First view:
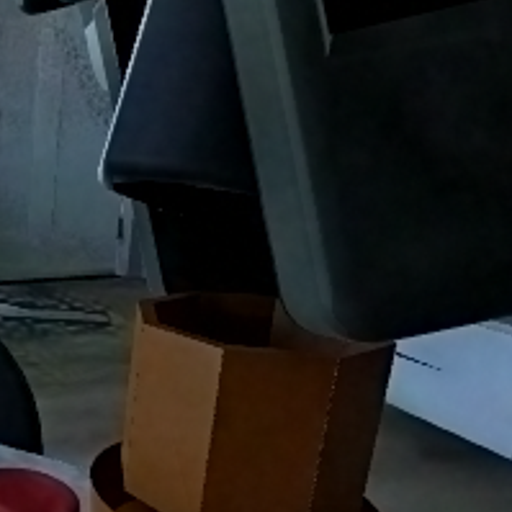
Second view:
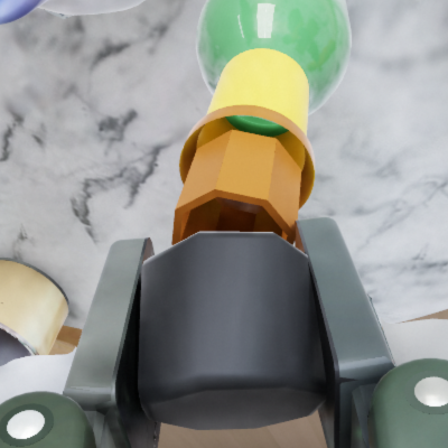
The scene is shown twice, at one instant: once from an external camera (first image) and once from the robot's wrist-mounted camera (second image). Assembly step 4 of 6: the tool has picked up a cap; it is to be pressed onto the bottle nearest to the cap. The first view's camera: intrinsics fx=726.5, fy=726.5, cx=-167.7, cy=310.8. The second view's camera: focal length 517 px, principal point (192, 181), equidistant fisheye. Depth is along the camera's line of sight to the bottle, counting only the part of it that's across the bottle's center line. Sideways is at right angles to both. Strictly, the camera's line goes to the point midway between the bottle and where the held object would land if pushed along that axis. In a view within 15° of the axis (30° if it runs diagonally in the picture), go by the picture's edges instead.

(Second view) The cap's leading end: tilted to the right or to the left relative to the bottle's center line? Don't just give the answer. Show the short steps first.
Leading end at (227, 273)
20 mm back along its center line: (234, 402)
If it were straight, that would be at (201, 387)
The difference has a component of 37.3 px to the right
At about 7.71 px/mm, that's 37.3 / 7.71 = 4.8 mm
Its rear end leans asin(4.8 / 20) = 14° that way, so its leading end points to the left
So: left

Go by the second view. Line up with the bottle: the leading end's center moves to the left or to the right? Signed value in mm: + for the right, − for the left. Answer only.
-0.5

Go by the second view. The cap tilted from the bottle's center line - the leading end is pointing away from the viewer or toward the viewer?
toward

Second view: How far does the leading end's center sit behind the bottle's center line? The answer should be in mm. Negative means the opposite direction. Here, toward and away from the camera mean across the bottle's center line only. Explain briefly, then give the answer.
The second view: leading end at (227, 273), bottle at (231, 240)
The first view: leading end at (233, 211), bottle at (254, 319)
Let g be the gap along the axis, d the offset away from the second view's camera, and s the offset to the right in the second view
s ≈ 0.5 mm
In the second view it looks 5.0 mm out along the axis: 0.7 g + 0.71 d = 5.0
In the first view it looks -3.1 mm across the axis (right is positive): 0.98 d - 0.21 s = -3.1
Solving: g = 10.2 mm, d = -3.1 mm
So: -3.1

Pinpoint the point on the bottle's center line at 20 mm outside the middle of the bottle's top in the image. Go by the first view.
(288, 104)

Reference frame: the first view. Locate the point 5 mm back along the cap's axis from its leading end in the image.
(249, 159)

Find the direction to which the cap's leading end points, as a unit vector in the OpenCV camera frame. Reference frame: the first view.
[-0.25, 0.96, 0.11]

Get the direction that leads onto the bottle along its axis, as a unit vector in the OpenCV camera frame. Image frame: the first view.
[0.01, 0.96, 0.28]

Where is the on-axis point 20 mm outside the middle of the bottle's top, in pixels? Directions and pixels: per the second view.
(209, 335)

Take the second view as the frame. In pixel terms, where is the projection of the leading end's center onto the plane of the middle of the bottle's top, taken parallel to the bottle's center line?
(237, 228)

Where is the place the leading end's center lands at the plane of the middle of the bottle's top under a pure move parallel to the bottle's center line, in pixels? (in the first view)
(218, 315)

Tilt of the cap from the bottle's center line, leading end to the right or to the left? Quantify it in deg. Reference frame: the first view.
left, 8 degrees

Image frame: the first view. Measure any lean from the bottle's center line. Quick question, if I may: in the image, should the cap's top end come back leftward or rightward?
It should come back 8° leftward.
